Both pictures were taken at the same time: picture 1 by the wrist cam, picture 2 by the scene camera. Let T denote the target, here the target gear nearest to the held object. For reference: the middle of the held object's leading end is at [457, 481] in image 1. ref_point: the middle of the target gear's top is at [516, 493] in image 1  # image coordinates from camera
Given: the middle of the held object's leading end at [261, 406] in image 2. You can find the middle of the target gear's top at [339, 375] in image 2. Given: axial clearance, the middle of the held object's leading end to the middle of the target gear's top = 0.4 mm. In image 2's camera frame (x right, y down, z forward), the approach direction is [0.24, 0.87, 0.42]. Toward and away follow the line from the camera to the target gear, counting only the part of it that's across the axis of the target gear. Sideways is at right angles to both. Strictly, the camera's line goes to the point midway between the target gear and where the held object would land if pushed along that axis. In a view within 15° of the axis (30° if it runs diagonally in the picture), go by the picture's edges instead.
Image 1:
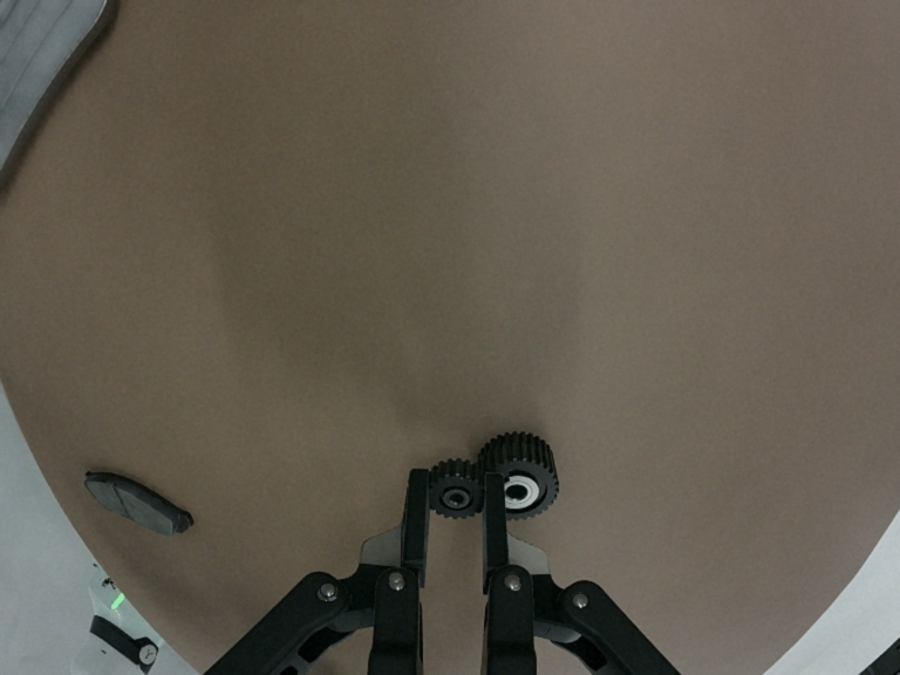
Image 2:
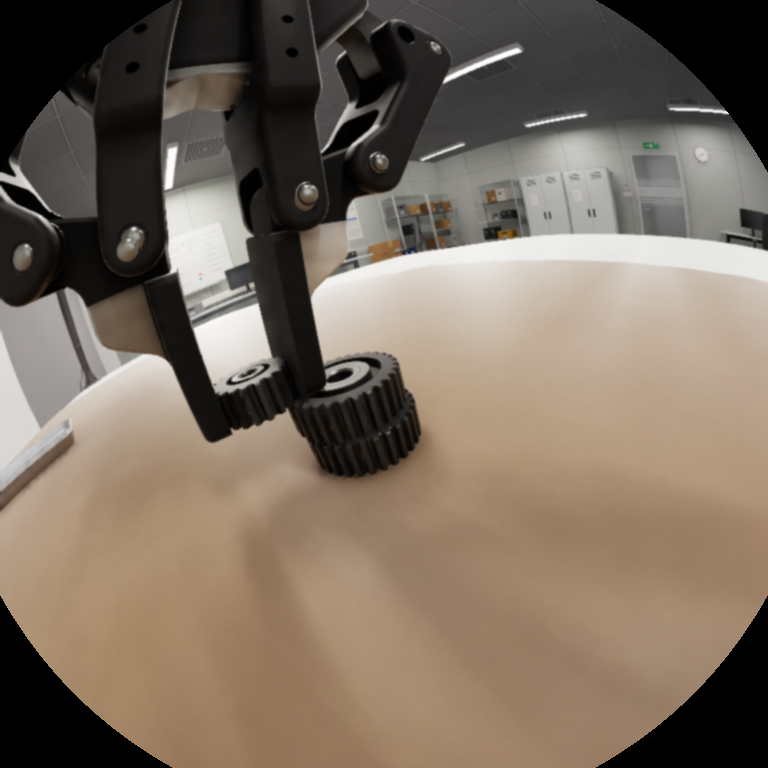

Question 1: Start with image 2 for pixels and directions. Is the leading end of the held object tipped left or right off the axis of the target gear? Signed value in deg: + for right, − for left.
-1

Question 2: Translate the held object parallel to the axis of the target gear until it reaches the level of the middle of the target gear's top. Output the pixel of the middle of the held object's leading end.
[262, 407]

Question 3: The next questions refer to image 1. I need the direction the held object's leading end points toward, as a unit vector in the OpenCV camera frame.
[0.07, -0.35, 0.93]

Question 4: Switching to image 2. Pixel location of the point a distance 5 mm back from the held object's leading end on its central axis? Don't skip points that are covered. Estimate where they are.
[254, 389]

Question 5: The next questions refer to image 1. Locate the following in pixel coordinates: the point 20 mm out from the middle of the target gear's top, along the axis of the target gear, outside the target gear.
[518, 532]

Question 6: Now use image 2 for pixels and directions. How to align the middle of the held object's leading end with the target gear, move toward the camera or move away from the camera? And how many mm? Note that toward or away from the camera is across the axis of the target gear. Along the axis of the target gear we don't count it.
0.8 mm away

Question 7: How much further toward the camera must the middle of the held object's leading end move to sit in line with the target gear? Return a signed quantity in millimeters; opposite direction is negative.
-0.8

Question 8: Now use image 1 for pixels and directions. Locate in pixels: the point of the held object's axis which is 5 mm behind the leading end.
[456, 490]

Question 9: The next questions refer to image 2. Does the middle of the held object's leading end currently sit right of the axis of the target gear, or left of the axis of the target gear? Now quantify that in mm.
22.5 mm left

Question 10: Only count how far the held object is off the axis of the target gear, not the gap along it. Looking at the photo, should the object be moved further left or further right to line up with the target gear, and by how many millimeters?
Further right, 22.5 mm

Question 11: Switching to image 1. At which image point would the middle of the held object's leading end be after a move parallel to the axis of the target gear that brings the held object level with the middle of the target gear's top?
[457, 480]

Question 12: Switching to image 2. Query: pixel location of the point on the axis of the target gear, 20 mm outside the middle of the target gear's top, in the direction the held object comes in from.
[316, 304]
